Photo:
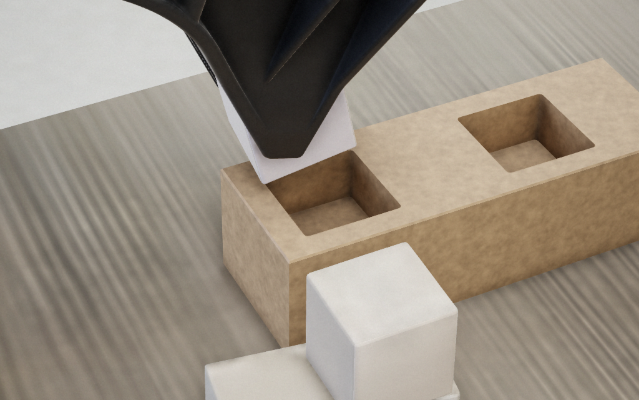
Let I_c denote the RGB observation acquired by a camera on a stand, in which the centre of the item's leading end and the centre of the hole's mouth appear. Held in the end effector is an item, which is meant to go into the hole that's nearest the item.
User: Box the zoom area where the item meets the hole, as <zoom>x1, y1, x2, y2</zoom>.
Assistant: <zoom>80, 0, 450, 370</zoom>
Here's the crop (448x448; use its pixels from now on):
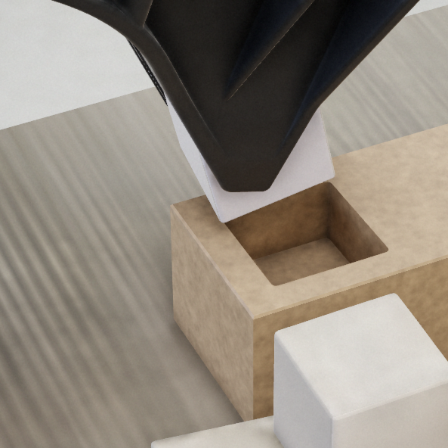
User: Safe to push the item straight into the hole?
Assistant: No. Tilt the item's back end 10° right and 11° farther from the camera, pivoting on its lower end. Twist it 6° counterclockwise, as seen from its back end. Shift the item 11 mm right and 17 mm closer to the camera. Then slide it straight in.
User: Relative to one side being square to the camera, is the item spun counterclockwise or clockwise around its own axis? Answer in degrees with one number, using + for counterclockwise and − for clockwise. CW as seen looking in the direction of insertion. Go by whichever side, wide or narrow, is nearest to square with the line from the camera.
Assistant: 10
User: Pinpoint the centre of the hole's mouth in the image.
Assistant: (302, 232)
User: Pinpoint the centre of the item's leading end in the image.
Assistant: (256, 160)
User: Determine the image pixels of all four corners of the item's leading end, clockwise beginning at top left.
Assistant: (179, 144), (291, 98), (336, 177), (220, 225)
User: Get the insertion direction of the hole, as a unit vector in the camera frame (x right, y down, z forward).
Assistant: [-0.01, 0.78, 0.63]
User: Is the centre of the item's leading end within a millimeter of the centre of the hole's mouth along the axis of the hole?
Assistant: no
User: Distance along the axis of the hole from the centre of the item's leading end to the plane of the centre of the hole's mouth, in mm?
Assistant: 8 mm
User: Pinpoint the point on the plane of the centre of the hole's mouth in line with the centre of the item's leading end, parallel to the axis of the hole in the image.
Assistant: (256, 188)
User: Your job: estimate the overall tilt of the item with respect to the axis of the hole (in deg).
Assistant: 15
